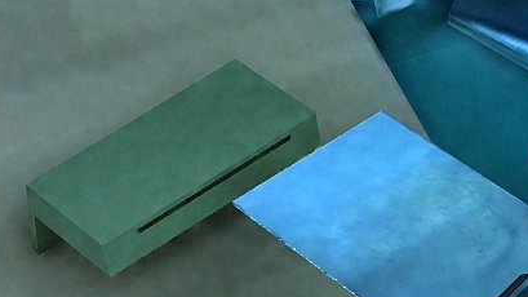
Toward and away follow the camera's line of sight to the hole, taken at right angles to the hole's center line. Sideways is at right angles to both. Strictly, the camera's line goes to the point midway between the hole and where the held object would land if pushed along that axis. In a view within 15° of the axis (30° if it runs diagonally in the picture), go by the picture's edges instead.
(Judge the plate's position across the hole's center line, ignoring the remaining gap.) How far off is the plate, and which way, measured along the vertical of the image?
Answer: 31.3 mm toward the top
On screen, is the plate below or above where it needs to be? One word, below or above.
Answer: above
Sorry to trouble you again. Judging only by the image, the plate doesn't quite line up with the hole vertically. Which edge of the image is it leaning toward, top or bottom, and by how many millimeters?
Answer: Top, 31.3 mm
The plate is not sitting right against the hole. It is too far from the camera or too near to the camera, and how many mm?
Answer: Too far from the camera, by 6.4 mm.
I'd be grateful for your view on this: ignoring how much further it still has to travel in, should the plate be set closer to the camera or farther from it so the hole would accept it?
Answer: closer
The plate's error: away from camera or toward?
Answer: Away from the camera.
